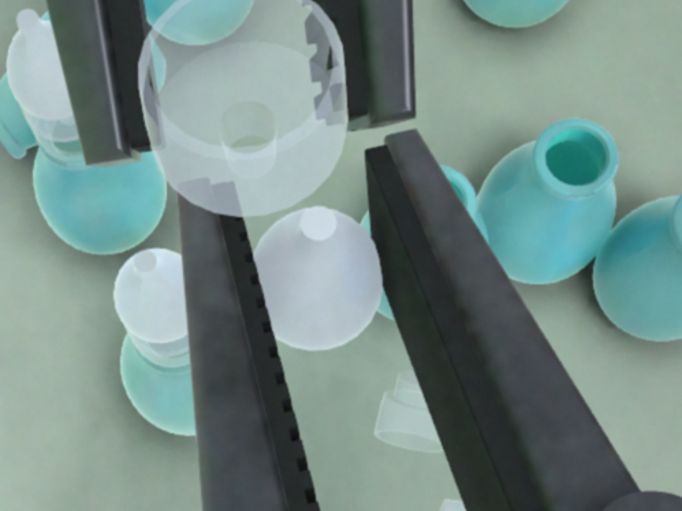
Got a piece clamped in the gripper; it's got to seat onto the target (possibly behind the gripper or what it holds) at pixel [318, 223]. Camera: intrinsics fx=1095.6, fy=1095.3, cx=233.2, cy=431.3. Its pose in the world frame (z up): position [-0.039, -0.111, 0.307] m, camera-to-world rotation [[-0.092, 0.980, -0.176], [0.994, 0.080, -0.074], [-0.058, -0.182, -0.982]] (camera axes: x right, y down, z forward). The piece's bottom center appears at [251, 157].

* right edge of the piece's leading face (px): [276, 156]
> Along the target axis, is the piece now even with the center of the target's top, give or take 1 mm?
no
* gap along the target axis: 20.9 mm
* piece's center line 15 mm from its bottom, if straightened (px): [244, 88]
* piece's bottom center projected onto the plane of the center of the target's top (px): [258, 228]
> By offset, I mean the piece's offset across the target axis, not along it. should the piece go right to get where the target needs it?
yes
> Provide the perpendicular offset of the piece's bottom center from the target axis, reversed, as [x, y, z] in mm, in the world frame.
[-1.2, 7.4, 0.0]
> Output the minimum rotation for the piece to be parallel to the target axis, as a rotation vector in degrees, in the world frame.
[-1, 4, 0]
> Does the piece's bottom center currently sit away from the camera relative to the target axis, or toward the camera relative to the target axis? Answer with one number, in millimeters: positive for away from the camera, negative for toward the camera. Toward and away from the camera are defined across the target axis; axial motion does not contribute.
-0.4
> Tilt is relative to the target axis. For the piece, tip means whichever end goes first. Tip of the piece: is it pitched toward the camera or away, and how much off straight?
Toward, 5°
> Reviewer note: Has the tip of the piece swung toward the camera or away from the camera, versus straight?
The tip has swung 5° toward the camera.
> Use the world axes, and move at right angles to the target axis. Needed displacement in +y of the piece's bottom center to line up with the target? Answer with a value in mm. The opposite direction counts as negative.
7.4
